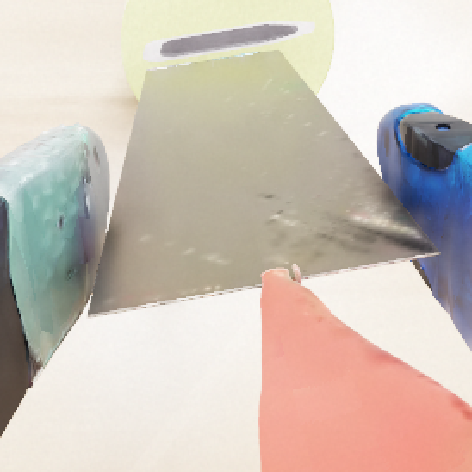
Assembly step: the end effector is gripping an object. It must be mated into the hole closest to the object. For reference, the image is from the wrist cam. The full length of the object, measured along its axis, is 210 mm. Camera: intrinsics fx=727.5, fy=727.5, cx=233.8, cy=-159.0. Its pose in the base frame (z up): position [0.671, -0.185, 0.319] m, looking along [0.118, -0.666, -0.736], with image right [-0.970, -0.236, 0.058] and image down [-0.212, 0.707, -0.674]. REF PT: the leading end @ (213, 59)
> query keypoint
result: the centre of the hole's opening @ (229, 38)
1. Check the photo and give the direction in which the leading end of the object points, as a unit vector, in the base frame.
[0.18, -0.55, -0.82]
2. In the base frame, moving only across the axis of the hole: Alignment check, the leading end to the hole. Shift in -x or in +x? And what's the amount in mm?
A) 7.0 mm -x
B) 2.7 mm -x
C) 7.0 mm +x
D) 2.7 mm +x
A
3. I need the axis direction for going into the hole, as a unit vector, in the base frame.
[0.23, -0.65, -0.73]
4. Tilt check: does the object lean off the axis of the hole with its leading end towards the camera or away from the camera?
away
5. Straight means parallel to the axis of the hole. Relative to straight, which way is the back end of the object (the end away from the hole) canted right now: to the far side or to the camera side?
Camera side
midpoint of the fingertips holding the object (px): (241, 114)
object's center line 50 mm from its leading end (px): (225, 93)
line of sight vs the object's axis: 10 degrees
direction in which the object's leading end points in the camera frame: [-0.10, 0.12, 0.99]
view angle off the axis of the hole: 17 degrees
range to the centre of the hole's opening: 26.8 cm
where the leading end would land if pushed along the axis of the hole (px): (208, 42)
